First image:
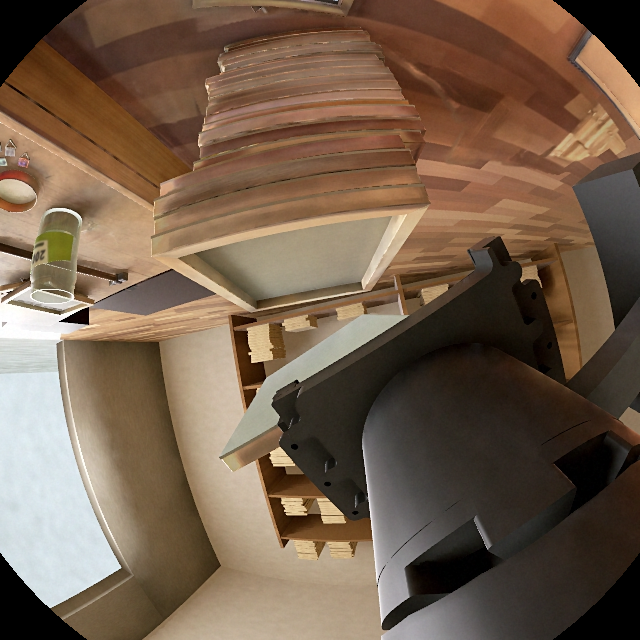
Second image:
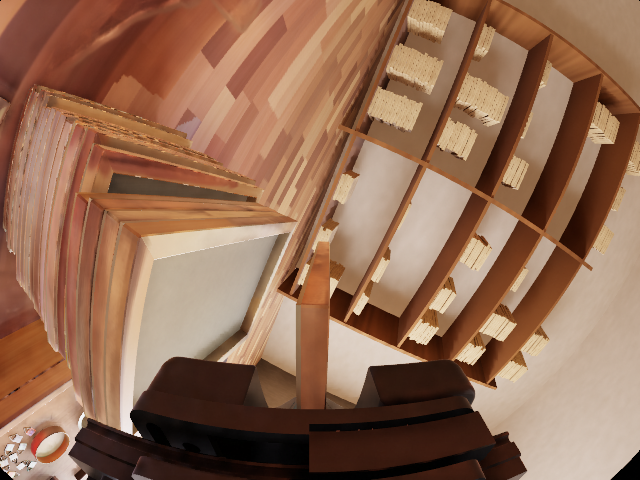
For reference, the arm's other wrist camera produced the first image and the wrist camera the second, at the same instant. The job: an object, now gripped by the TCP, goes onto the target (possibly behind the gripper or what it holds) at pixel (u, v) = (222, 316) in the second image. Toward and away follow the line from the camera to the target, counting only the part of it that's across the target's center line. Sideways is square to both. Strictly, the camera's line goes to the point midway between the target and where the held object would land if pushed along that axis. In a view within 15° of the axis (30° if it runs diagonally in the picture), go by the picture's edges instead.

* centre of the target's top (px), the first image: (303, 278)
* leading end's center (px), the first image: (317, 360)
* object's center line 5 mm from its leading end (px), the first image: (320, 364)
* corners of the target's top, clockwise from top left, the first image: (149, 256), (433, 201), (371, 290), (250, 312)
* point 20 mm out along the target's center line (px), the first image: (307, 299)
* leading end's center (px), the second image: (310, 348)
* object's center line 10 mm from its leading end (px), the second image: (322, 348)
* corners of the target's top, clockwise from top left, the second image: (136, 235), (298, 220), (249, 337), (122, 453)
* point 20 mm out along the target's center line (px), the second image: (243, 328)
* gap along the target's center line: 74.7 mm
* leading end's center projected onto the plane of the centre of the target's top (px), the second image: (237, 307)
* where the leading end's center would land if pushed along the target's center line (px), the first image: (304, 285)

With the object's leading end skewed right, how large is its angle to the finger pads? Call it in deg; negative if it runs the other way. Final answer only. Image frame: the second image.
-86

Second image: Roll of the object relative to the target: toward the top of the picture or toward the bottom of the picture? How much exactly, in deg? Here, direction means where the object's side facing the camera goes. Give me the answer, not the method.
1 degree up

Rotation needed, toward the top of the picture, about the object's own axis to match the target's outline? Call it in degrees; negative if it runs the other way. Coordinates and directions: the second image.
-1

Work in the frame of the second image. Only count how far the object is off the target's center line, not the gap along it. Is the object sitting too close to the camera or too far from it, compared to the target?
Too far

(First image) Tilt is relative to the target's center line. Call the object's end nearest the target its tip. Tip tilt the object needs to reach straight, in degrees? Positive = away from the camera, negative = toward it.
+9°
